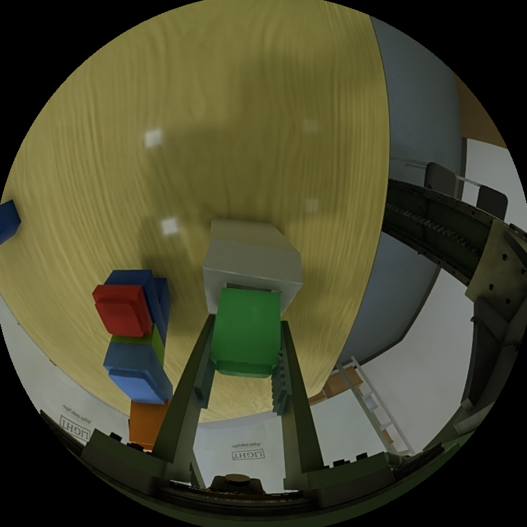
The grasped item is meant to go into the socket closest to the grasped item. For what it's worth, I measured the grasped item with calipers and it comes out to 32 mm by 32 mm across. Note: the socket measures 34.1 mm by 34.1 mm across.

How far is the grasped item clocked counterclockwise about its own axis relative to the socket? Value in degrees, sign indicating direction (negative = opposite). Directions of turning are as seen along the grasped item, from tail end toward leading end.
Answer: +5
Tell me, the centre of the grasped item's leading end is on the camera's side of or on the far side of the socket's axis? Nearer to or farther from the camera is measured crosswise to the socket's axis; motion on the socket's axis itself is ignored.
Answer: camera's side
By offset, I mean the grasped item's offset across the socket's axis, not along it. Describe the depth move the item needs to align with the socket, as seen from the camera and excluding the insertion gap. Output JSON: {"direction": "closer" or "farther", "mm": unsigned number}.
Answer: {"direction": "farther", "mm": 3.1}
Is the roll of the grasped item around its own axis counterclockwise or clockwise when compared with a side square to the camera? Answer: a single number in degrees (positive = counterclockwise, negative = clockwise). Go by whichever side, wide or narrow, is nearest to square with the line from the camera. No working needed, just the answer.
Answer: 0
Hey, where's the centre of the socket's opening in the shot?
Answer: [248, 300]
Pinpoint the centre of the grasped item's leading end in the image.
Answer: [249, 303]
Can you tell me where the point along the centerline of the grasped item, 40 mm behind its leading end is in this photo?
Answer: [244, 369]
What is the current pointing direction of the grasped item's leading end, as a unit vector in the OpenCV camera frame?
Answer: [0.05, -0.77, 0.64]
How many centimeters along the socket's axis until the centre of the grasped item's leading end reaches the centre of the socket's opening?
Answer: 0.33 cm
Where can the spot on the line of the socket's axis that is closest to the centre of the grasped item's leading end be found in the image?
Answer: [248, 305]
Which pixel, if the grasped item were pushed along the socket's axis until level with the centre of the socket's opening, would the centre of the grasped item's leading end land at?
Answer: [250, 298]
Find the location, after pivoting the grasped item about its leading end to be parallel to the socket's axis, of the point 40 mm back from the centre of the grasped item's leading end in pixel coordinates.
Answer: [243, 369]
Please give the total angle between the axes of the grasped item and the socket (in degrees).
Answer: 1 degree
